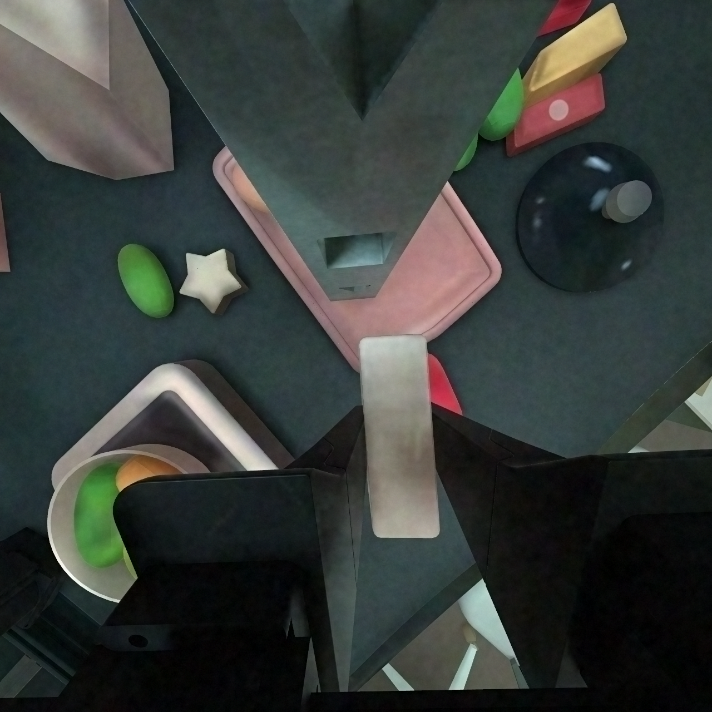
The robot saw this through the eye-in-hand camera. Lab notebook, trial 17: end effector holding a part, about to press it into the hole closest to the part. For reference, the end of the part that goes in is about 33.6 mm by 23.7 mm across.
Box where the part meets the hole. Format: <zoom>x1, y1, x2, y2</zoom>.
<zoom>180, 130, 610, 560</zoom>
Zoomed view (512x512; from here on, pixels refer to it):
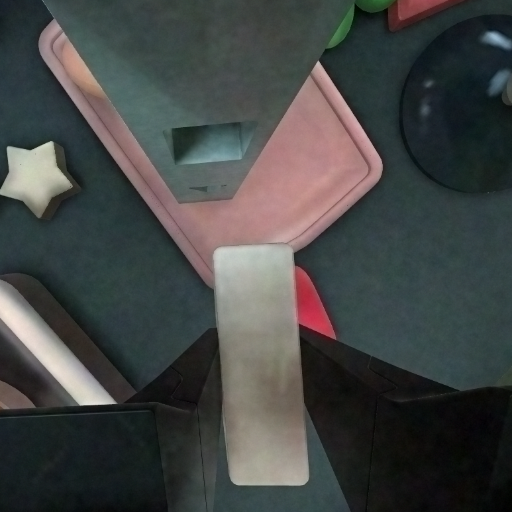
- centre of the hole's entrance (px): (209, 147)
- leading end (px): (245, 245)
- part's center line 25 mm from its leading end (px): (250, 318)
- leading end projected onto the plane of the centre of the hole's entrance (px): (238, 150)
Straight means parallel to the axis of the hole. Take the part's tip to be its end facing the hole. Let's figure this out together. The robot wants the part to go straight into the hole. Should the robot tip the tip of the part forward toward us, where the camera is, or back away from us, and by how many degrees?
Forward toward us, 3.4 degrees.
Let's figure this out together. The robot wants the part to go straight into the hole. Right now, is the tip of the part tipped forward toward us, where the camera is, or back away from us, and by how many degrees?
Back away from us, 3.4 degrees.
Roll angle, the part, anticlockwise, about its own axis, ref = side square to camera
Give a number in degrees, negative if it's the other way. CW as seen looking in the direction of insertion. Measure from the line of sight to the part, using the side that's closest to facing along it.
-7.2
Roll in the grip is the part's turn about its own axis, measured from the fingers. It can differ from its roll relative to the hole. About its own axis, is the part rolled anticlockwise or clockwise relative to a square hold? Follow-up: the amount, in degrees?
1.7 degrees clockwise
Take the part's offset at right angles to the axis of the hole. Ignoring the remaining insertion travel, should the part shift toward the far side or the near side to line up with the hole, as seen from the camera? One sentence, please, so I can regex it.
It should shift toward the near side.
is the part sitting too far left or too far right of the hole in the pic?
too far right
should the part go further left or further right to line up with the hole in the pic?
further left
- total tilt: 3.5 degrees
